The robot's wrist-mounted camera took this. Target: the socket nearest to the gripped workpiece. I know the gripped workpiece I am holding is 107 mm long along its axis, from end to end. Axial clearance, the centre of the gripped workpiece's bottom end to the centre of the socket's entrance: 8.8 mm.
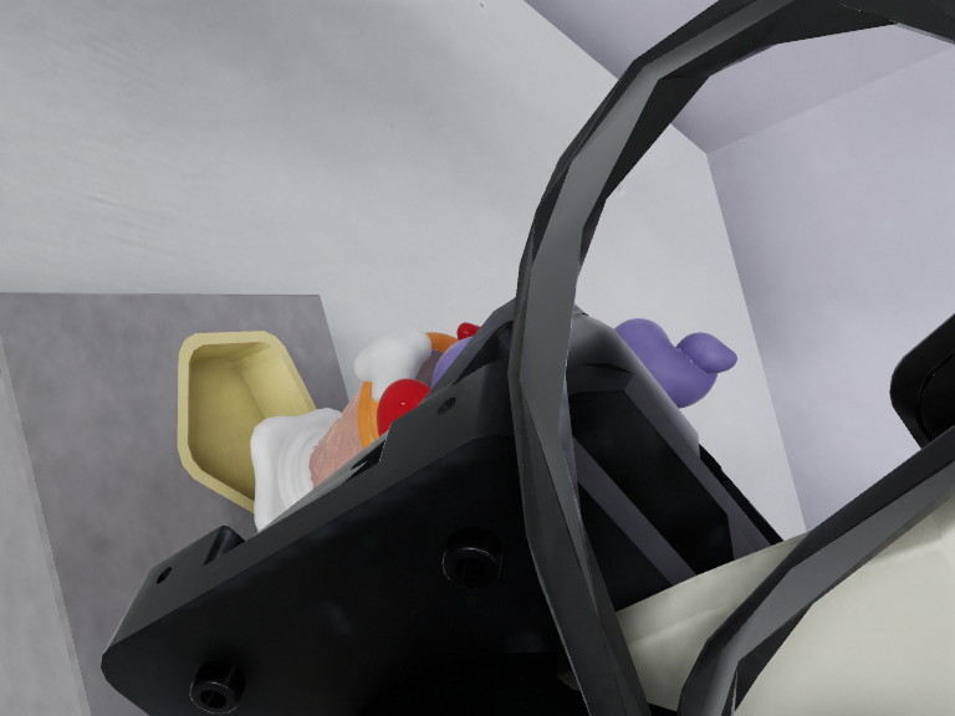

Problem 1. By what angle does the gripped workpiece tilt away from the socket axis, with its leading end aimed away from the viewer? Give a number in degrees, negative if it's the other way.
4
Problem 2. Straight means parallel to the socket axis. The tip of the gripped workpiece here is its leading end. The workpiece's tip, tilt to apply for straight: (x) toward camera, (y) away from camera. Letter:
x
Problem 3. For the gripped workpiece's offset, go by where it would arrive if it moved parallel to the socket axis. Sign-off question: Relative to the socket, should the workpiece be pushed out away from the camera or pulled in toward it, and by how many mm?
In toward the camera, 3.0 mm
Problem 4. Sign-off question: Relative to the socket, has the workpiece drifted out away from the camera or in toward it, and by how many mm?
Out away from the camera, 3.0 mm
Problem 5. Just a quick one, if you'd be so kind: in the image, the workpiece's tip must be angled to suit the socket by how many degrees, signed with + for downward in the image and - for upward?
-5°
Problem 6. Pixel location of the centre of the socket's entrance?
[253, 419]
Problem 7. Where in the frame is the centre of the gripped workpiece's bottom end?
[315, 490]
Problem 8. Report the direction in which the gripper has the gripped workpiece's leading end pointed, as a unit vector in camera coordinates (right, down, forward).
[-0.74, 0.38, 0.56]
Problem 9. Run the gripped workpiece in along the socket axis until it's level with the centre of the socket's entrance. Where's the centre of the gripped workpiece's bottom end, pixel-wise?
[289, 499]
